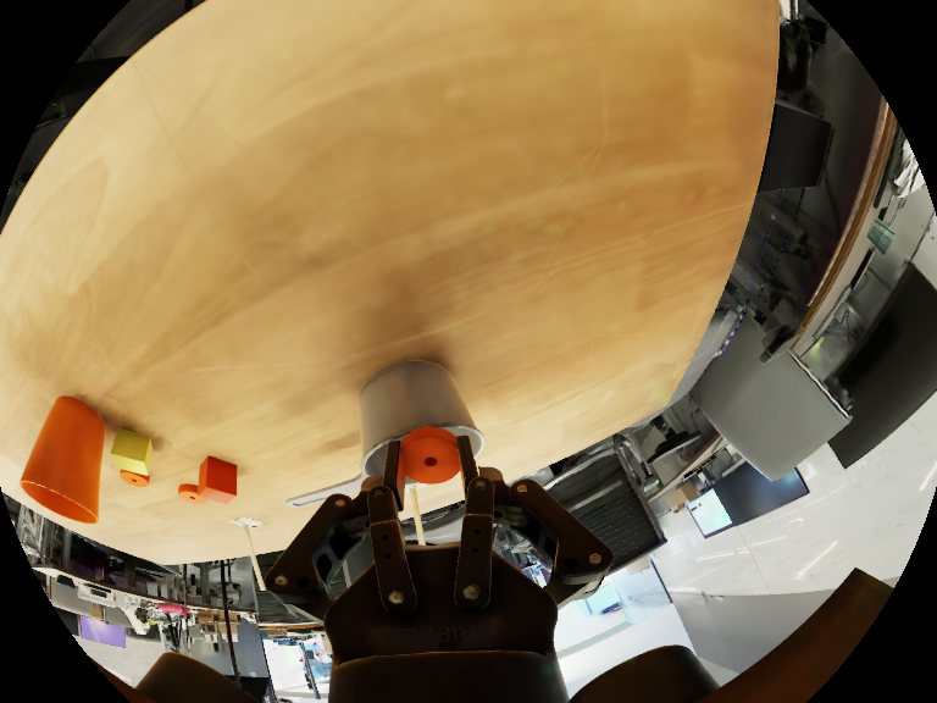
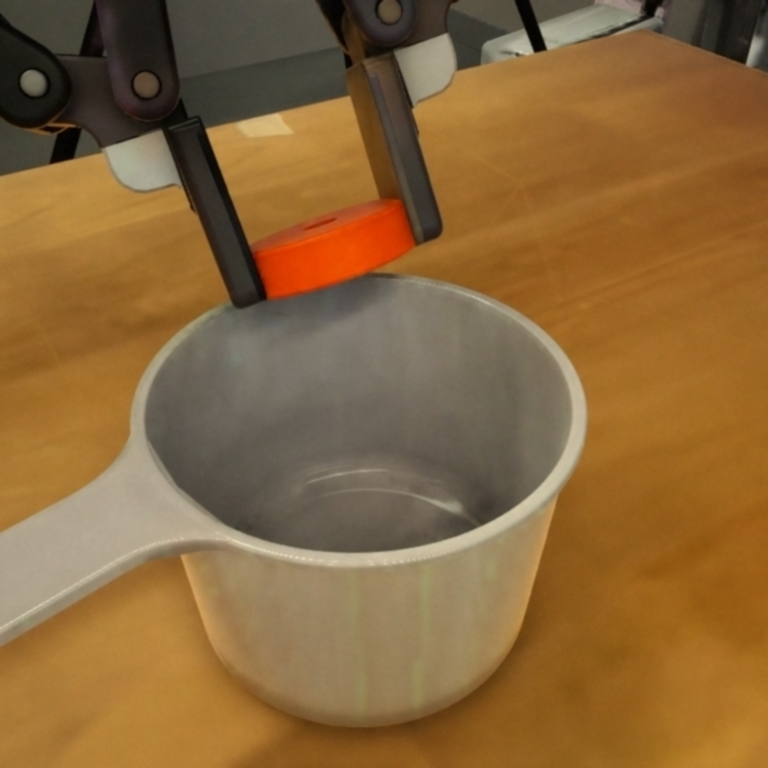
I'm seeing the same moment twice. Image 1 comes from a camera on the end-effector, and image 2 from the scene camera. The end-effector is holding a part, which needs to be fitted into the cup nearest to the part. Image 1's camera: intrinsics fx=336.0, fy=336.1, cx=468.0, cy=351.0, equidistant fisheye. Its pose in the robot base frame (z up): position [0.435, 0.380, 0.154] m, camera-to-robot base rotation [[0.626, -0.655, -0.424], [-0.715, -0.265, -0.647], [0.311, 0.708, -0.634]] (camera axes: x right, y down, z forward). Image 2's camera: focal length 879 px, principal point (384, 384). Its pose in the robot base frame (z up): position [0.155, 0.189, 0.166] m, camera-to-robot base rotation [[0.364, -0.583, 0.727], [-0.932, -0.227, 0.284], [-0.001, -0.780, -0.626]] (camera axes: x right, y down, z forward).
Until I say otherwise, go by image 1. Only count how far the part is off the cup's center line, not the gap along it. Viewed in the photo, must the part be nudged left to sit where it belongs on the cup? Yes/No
Yes

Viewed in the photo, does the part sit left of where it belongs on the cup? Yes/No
No

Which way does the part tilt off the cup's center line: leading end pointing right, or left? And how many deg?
10° right

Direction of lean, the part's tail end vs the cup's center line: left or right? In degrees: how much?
10° left

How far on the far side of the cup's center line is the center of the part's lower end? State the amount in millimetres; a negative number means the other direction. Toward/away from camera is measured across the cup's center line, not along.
-29.6

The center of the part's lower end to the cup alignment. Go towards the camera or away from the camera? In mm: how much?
29.6 mm away

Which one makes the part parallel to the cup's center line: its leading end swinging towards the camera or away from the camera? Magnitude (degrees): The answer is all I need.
26° towards

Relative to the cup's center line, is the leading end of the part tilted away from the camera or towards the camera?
Away
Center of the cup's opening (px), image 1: (424, 460)
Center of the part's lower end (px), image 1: (430, 451)
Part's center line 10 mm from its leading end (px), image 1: (431, 462)
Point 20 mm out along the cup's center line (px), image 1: (432, 486)
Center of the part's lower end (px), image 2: (336, 269)
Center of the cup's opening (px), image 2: (359, 389)
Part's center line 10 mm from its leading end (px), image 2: (321, 224)
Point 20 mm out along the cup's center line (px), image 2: (357, 302)
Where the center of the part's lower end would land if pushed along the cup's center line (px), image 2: (337, 304)
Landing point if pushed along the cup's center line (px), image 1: (426, 438)
